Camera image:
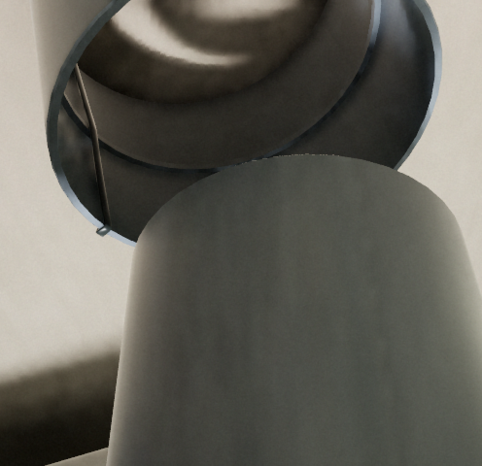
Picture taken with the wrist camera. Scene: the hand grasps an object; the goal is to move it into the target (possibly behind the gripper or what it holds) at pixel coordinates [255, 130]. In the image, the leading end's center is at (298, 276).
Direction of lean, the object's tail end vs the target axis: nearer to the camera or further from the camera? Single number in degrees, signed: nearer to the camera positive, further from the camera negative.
7
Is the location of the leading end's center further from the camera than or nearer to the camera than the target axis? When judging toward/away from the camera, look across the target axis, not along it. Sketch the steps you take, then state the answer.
Leading end at (298, 276), target at (255, 130)
Gap along the axis ≈ 30.4 mm
Pushed straight in, it lands at (259, 178)
Its miss has a component of 45.8 px further from the camera
Scale that way ≈ 3.01 px/mm
Offset = 45.8 / 3.01 = 15.2 mm
So: Further
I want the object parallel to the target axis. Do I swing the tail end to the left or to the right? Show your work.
Leading end at (298, 276)
30 mm back along its center line: (309, 401)
If it were straight, that would be at (347, 400)
The difference has a component of 35.2 px to the left
At about 5.38 px/mm, that's 35.2 / 5.38 = 6.5 mm
Its tail end leans asin(6.5 / 30) = 13° that way, so its leading end points to the right
So: Right
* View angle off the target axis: 44°
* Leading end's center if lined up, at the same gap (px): (297, 230)
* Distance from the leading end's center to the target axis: 15.6 mm
